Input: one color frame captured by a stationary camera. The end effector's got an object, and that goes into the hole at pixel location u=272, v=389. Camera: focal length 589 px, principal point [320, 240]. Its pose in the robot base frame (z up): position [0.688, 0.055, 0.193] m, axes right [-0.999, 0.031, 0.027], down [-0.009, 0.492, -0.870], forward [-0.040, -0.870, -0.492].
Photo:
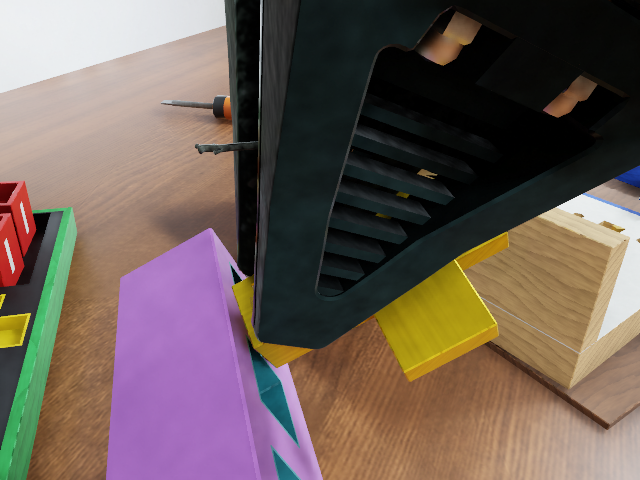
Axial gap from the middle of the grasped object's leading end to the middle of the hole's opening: 0.30 cm
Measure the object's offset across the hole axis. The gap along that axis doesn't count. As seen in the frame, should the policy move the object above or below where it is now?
Below
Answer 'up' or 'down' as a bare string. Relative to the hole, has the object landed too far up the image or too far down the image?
up
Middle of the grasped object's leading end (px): [253, 327]
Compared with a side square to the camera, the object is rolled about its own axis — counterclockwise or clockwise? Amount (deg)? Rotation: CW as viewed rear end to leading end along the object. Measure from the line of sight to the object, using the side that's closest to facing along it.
31° clockwise
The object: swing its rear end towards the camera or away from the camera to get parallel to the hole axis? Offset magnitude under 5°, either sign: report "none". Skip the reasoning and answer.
none
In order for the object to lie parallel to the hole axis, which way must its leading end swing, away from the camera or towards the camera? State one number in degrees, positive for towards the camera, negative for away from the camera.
1
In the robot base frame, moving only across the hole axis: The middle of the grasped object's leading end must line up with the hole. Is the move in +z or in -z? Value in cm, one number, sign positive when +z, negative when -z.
-1.01
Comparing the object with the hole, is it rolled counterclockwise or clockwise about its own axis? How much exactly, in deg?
22° counterclockwise
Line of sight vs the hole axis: 78°
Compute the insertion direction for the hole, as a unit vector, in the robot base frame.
[0.87, 0.19, -0.46]
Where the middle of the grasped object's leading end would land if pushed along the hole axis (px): [241, 334]
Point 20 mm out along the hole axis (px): [353, 344]
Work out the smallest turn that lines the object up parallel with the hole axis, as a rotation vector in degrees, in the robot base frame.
[1, 1, 1]
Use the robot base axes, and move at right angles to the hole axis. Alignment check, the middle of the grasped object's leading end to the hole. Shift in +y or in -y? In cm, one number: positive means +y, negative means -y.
0.61
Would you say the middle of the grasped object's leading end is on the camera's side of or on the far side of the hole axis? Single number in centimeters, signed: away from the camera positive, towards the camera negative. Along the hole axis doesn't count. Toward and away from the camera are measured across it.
-0.17
